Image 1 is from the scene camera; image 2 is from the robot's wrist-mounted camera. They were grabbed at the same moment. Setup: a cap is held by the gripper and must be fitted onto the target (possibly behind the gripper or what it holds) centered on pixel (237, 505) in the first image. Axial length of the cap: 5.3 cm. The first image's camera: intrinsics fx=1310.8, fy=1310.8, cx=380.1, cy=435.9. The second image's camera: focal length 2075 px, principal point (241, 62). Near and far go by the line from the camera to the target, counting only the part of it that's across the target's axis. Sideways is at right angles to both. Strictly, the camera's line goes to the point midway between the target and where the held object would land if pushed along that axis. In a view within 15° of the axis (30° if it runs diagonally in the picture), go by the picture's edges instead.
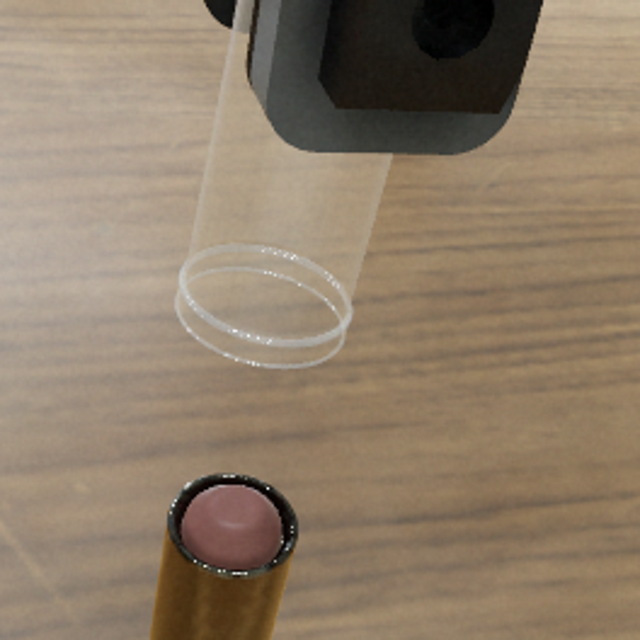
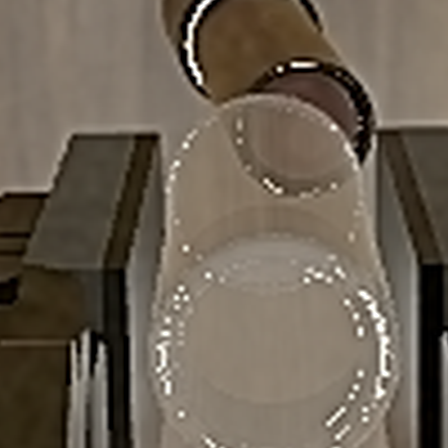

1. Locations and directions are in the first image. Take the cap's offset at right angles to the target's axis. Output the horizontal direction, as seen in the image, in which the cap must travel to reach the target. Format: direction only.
right
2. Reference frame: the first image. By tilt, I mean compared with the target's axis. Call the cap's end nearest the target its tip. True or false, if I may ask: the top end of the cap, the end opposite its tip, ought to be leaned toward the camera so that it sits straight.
True
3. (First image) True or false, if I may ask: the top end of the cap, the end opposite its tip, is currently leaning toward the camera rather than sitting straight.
False
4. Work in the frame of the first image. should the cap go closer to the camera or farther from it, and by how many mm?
closer to the camera, 7.9 mm
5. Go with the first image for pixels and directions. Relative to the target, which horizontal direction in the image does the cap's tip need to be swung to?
Right
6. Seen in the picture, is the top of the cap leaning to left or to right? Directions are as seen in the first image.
right
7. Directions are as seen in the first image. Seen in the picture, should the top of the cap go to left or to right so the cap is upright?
left
